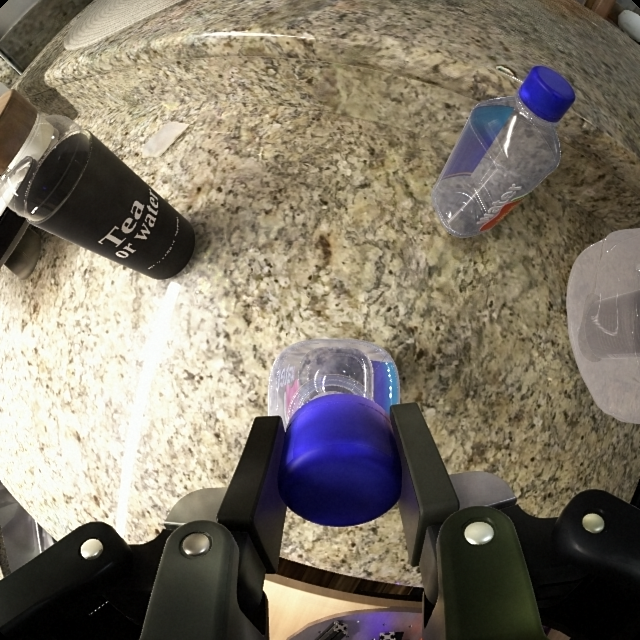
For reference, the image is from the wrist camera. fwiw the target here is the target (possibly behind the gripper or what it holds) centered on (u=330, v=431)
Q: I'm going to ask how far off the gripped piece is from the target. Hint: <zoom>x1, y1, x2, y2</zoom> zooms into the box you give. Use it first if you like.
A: <zoom>240, 350, 420, 530</zoom>
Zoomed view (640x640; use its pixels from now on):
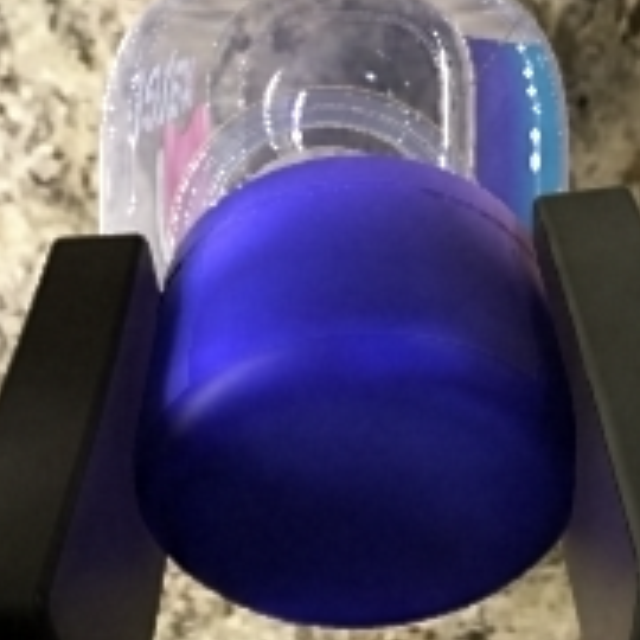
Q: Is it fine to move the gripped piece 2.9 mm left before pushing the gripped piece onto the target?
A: Not yet. Swing the gripped piece's tail end 23° up in the image, pivoting on its leading end. Then make that move, and slide it straight on.
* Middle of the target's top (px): x=323, y=288
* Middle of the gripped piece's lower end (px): x=355, y=317
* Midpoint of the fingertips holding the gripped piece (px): x=355, y=317
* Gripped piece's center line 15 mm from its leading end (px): x=360, y=449
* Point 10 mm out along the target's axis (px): x=319, y=318
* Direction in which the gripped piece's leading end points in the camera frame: [0.03, -0.28, 0.96]
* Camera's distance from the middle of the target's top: 9.7 cm
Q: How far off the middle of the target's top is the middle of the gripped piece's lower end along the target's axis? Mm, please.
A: Hard to tell when looking along the axis: about 5 to 16 mm. A look from the side would settle it.
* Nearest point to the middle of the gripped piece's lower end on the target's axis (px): x=319, y=313
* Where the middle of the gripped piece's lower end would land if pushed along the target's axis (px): x=356, y=291
